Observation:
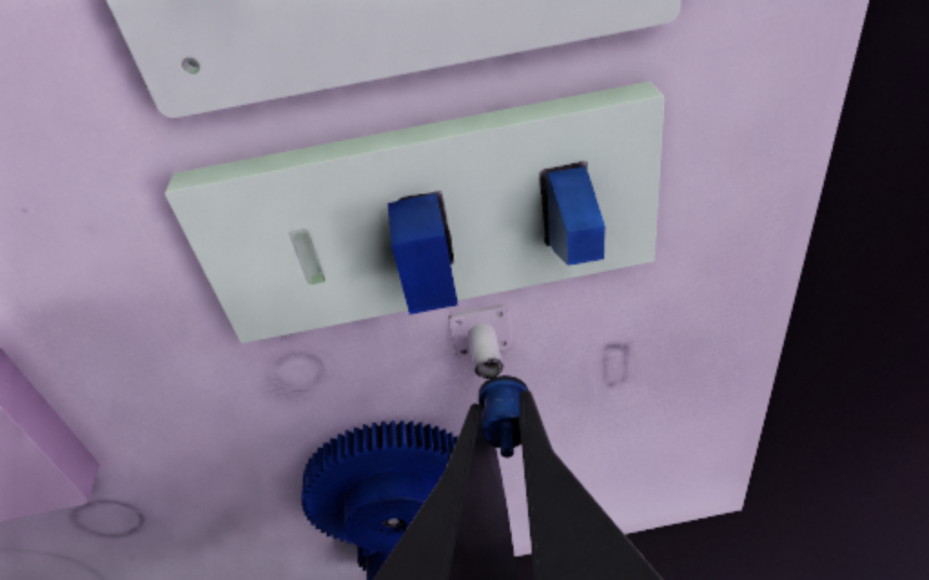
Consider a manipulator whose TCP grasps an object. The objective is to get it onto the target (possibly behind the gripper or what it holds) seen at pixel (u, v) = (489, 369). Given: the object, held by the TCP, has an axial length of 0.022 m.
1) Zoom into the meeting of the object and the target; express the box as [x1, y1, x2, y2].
[400, 320, 590, 510]
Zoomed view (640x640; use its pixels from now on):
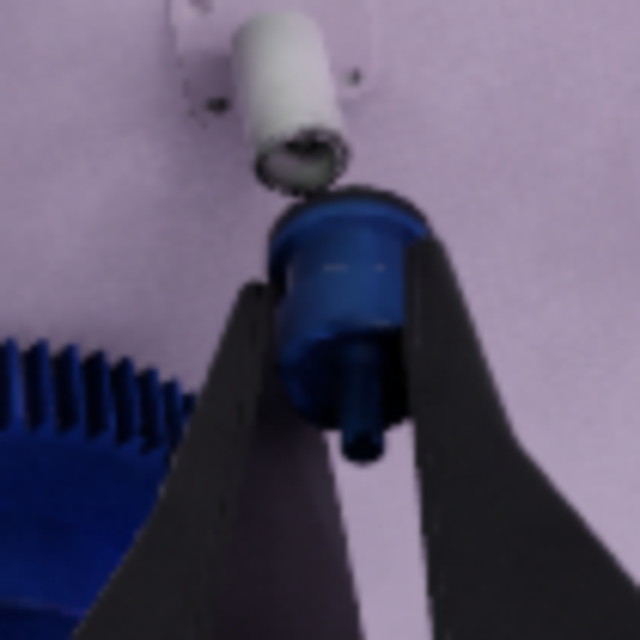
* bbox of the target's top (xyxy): [254, 128, 352, 199]
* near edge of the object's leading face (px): (337, 182)
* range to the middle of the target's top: 18.8 cm
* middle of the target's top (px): (303, 164)
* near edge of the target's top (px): (294, 129)
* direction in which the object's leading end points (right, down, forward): [0.01, -0.58, 0.82]
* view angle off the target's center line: 47°

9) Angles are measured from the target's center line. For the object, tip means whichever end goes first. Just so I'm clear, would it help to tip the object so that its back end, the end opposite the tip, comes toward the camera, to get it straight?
No
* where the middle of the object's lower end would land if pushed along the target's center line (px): (336, 188)

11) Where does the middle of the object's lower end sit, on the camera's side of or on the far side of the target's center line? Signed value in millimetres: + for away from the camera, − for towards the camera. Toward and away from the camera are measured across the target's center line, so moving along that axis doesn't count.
3.9

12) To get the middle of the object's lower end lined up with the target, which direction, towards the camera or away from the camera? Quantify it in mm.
3.9 mm towards

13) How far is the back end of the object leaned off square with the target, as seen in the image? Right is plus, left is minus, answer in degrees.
-7°

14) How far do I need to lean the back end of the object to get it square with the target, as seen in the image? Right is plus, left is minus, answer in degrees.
7°
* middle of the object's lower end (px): (350, 245)
